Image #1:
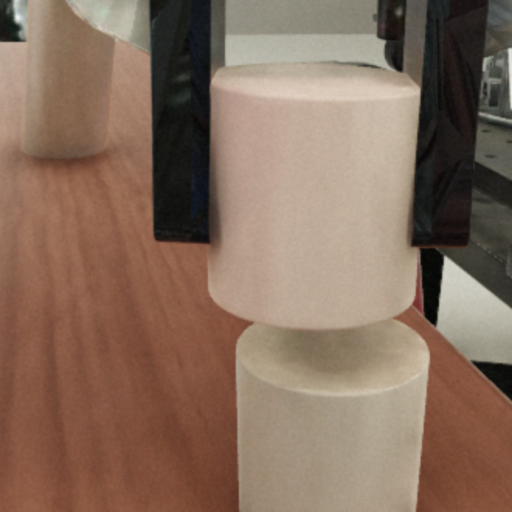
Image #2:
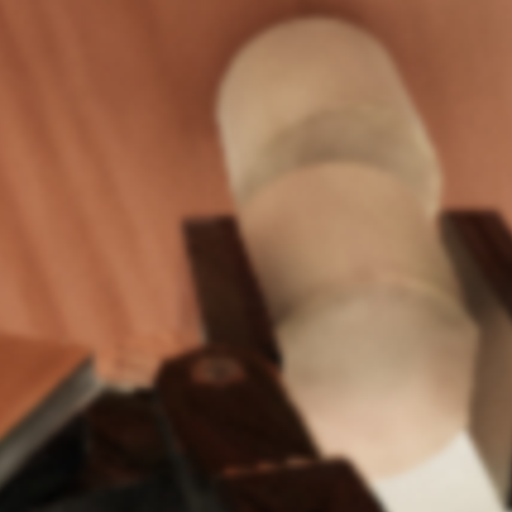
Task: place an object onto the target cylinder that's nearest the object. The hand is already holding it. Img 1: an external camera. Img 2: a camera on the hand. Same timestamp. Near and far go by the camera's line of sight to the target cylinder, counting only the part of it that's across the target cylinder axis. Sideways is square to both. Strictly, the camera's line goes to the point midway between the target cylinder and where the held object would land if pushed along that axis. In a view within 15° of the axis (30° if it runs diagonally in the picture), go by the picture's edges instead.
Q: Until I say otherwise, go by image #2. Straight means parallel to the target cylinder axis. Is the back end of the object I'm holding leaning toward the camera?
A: Yes.
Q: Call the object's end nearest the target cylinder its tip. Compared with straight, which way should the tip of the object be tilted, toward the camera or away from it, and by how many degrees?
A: Toward the camera, 2°
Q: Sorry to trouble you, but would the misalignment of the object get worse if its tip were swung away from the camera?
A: Yes
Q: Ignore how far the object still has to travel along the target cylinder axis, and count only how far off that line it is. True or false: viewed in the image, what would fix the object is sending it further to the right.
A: True
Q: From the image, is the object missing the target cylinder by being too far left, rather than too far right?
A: Yes
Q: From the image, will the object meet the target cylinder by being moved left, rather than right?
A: No
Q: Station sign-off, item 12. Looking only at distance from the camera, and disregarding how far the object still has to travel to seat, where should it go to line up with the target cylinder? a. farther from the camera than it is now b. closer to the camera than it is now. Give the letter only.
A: b
